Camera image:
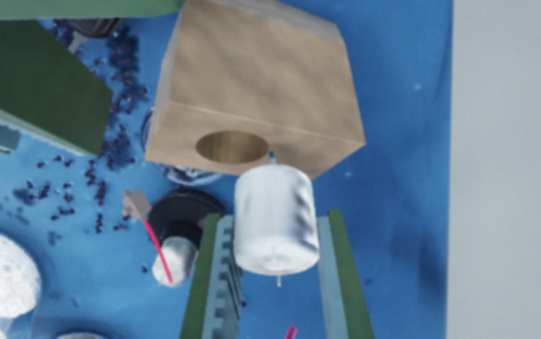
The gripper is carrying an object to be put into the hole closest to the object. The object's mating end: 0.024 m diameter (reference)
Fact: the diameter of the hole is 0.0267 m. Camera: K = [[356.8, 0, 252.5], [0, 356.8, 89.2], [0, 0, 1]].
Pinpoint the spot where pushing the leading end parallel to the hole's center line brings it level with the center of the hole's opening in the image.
x=271, y=141

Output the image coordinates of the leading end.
x=271, y=151

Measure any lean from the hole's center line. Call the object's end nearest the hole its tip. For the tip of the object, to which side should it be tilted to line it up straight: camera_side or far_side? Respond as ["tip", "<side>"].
["tip", "camera_side"]

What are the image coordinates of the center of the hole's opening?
x=232, y=148

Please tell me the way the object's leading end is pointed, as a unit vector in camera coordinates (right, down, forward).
[0.01, -0.69, 0.73]

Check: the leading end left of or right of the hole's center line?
Right

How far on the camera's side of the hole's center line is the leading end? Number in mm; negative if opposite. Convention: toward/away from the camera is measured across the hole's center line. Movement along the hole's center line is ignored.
5.3

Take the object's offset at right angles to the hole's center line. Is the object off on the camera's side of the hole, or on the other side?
the camera's side

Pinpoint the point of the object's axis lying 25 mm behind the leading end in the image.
x=274, y=221

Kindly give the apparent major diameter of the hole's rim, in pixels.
74

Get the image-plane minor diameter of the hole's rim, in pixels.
33

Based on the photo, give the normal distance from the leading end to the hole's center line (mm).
14.9
